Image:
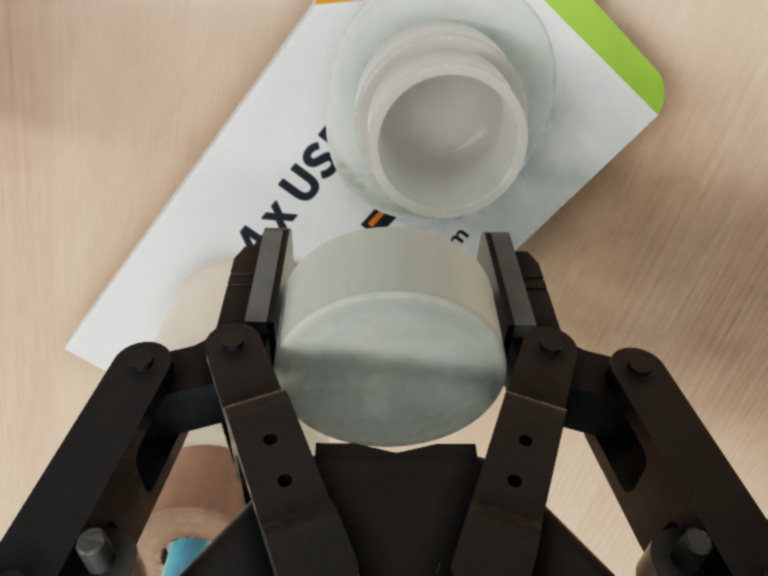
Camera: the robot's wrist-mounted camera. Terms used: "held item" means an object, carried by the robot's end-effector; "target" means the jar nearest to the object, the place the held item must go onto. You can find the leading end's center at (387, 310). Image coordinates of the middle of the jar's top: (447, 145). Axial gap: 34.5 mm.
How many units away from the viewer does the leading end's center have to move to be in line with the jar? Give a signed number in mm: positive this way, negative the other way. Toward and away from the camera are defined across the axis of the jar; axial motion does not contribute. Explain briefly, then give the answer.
Leading end at (387, 310), jar at (447, 145)
Gap along the axis ≈ 34.5 mm
Pushed straight on, it lands at (385, 246)
Its miss has a component of 90.6 px away from the viewer
Scale that way ≈ 3.22 px/mm
Offset = 90.6 / 3.22 = 28.1 mm
Answer: -28.1
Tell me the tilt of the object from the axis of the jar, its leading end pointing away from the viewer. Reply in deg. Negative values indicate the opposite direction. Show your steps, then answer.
If it were straight, the object would be seen about 34° from end-on
It's seen about 44° from end-on
Its back end leans 44 - 34 = 10° away from the viewer, so its leading end points toward the viewer
Answer: -10
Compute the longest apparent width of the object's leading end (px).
211
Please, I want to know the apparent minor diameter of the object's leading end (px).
152
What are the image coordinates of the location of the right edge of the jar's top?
(529, 133)
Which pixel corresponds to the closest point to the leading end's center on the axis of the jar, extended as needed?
(462, 197)
